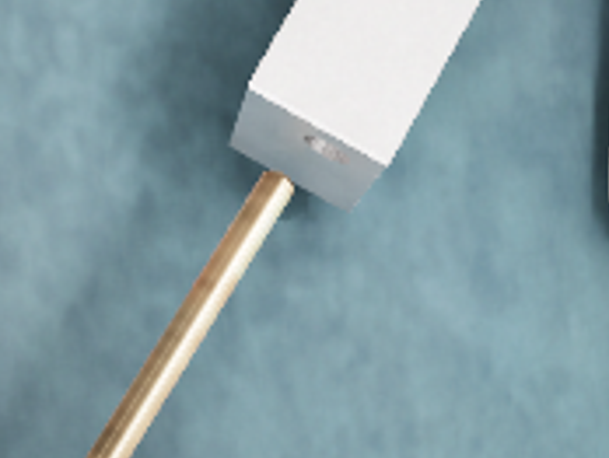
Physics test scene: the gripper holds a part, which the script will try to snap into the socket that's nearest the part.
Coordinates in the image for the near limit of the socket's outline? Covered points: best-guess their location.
(330, 143)
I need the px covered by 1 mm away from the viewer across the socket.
2.2
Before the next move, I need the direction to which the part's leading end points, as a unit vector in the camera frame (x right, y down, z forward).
[0.51, -0.83, 0.24]
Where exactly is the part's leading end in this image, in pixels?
(283, 174)
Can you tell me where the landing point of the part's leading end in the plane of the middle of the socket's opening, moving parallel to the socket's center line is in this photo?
(299, 146)
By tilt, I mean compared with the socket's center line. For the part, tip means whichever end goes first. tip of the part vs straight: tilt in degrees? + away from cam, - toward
+5°
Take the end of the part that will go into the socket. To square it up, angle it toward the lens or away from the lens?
Toward the lens
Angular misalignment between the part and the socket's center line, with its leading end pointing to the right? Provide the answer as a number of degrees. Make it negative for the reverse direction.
2
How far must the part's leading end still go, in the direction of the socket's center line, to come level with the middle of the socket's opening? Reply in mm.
4 mm
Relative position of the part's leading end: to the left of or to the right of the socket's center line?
left
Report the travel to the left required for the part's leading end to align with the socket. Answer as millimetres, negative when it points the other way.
-3
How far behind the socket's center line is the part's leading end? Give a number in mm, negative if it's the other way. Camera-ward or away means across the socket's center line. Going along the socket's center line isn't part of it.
5
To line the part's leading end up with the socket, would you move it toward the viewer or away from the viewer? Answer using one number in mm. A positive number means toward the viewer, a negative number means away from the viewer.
5
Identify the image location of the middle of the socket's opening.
(326, 149)
